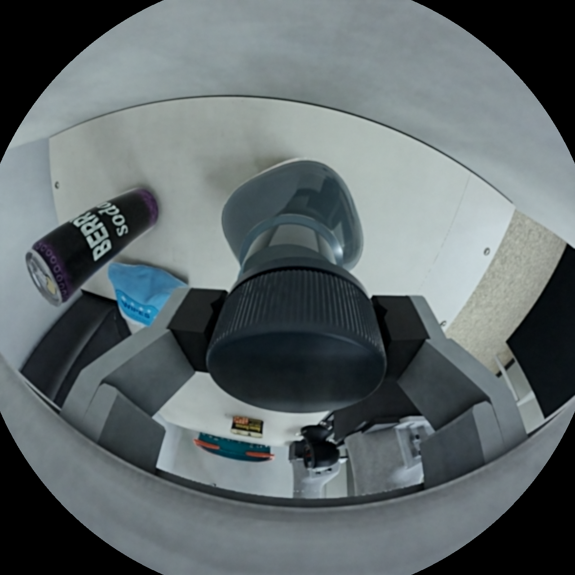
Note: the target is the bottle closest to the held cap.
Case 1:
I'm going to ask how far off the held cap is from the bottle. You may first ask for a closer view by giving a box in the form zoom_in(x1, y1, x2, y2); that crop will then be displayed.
zoom_in(180, 190, 420, 430)
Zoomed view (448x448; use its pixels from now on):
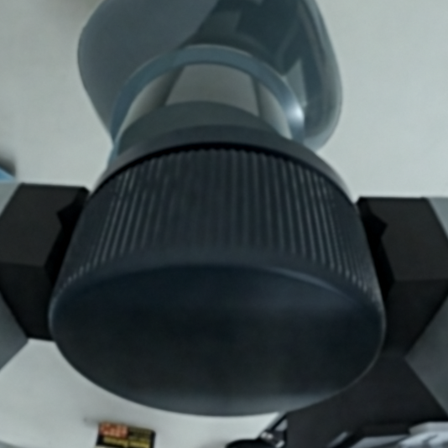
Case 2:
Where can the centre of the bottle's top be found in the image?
[201, 191]
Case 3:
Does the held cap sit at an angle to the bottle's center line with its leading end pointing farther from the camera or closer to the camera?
closer
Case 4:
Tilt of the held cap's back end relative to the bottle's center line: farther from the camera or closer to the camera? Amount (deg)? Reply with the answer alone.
2° farther
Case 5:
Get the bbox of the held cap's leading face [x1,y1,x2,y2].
[84, 124, 358, 319]
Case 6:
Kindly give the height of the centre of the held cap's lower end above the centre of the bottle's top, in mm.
12
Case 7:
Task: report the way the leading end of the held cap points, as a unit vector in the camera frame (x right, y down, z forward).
[0.06, -0.62, 0.78]
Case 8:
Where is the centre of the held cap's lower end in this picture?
[220, 245]
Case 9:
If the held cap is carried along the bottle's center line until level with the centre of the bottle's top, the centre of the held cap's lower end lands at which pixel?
[222, 192]
